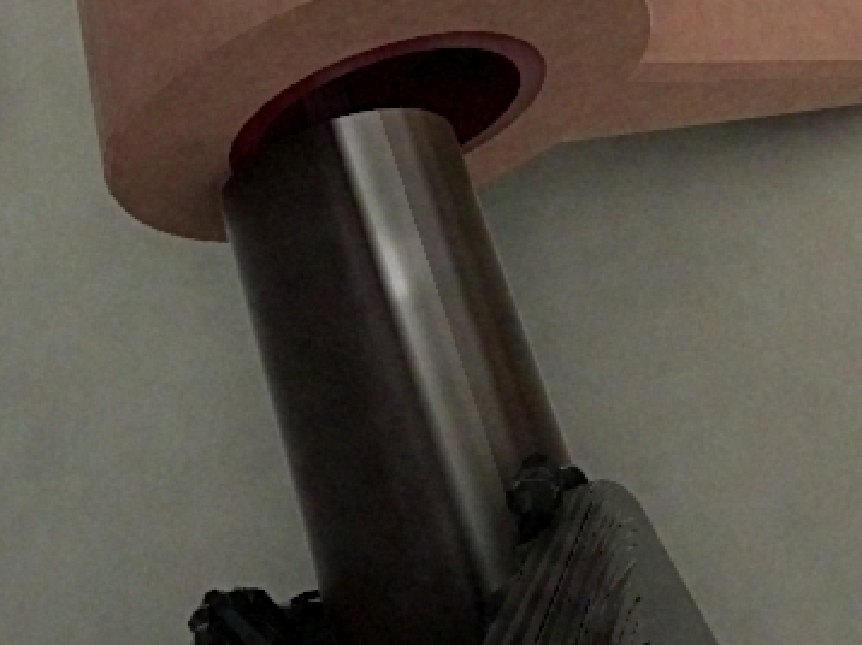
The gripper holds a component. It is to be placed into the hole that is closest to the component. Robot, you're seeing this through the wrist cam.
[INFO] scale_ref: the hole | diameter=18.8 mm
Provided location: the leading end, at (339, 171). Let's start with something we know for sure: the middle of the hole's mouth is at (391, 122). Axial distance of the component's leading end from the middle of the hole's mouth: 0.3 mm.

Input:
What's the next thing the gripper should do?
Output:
Move the component 4.5 mm to the right and 4.8 mm nearer to the camera. Then slide it straight in.

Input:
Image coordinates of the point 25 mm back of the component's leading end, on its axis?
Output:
(459, 560)

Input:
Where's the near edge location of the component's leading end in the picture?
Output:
(320, 122)

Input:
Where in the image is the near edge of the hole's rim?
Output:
(376, 61)

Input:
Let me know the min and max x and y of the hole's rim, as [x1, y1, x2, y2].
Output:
[256, 48, 520, 186]

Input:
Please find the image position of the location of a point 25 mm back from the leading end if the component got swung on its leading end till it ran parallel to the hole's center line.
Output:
(454, 562)

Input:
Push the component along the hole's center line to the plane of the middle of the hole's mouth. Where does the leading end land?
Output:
(338, 168)
